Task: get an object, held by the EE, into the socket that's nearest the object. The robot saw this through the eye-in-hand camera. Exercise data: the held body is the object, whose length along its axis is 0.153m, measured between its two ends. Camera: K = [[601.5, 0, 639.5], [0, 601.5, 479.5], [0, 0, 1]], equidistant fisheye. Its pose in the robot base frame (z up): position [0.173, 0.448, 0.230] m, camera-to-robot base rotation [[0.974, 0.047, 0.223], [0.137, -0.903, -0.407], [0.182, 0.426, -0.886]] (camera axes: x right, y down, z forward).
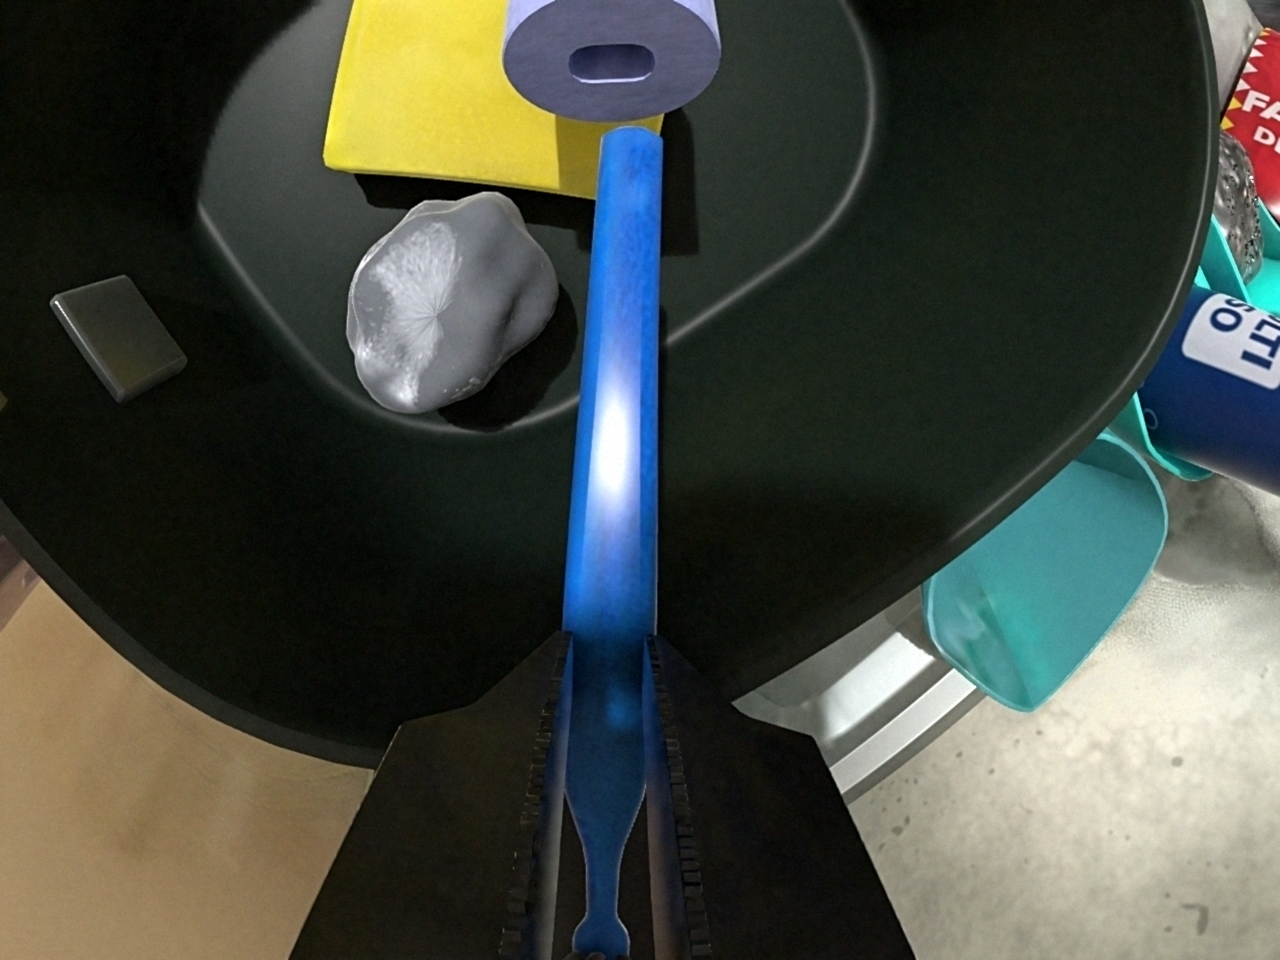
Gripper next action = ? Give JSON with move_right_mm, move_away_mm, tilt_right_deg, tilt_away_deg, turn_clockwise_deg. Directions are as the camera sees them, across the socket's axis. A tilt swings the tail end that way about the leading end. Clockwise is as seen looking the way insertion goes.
{"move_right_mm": -2.8, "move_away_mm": -0.5, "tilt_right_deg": 4, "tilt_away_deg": -4, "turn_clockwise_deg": 0}
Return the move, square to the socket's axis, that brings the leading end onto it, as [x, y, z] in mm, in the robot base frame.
[-2.8, -0.2, 0.0]
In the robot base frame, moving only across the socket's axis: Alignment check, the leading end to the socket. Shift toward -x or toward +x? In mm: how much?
2.8 mm -x
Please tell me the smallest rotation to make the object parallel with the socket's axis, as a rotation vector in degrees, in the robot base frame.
[-5, 1, 3]
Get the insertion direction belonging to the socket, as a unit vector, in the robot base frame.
[-0.08, 0.88, -0.47]
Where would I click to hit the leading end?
(632, 132)
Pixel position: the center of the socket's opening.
(611, 63)
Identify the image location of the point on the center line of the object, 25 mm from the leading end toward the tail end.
(624, 289)
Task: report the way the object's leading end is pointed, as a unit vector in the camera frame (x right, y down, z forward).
[0.04, -1.00, -0.04]
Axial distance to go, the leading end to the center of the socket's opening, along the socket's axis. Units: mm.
13.8 mm
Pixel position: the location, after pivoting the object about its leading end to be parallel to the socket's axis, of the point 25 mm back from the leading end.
(638, 285)
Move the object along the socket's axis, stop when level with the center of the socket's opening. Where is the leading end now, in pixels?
(629, 65)
